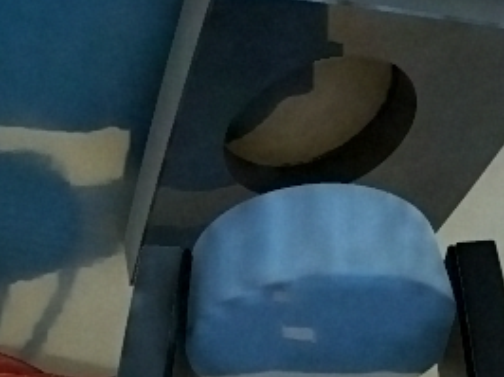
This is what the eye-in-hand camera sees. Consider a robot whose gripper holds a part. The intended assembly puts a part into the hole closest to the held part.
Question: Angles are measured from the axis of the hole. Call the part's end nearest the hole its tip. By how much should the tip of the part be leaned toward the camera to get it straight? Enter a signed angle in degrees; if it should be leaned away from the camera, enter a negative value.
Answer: 12°

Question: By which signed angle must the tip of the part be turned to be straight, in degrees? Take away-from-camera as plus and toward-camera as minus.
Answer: -12°

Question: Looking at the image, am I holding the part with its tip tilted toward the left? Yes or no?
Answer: No

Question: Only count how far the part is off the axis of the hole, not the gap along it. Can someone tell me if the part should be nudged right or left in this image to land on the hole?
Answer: It should be nudged right.

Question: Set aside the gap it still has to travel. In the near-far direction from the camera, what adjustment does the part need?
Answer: Move it farther from the camera.

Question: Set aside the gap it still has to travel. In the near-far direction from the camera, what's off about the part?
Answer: It's too near the camera.
